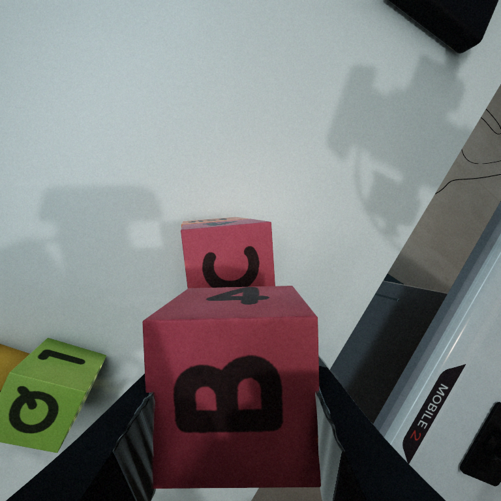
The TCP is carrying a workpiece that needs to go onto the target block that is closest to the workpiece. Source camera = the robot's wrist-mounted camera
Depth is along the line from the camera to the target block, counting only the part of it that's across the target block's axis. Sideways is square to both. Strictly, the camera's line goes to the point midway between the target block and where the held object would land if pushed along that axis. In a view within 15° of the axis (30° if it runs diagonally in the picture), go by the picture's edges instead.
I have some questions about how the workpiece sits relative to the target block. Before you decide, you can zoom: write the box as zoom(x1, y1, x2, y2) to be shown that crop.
zoom(130, 190, 440, 500)
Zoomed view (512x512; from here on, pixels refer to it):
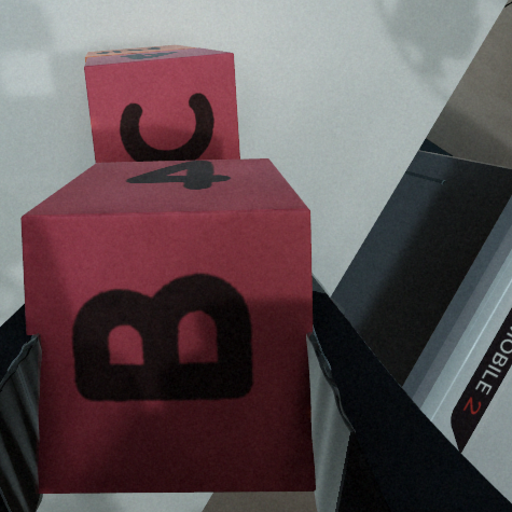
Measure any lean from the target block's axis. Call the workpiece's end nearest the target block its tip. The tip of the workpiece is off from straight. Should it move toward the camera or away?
toward
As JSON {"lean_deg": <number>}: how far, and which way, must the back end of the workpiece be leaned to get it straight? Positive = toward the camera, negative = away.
{"lean_deg": -12}
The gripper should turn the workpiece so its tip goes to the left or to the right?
So the tip goes to the left.
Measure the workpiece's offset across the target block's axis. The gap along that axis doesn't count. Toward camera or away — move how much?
25 mm toward the camera.
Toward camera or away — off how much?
25 mm away from the camera.
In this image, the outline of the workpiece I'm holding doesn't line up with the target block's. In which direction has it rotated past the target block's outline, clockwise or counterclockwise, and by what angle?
Clockwise, 3°.
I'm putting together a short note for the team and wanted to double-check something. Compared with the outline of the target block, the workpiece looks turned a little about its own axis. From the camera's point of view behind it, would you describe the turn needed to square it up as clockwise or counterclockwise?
Counterclockwise
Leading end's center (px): [184, 246]
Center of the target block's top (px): [168, 133]
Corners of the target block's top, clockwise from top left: [82, 65], [234, 51], [243, 192], [101, 215]
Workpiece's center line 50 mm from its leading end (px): [169, 354]
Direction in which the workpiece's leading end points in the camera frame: [0.02, -0.04, 1.00]
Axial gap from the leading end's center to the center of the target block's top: 26 mm
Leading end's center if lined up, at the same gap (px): [183, 153]
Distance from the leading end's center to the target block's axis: 28 mm
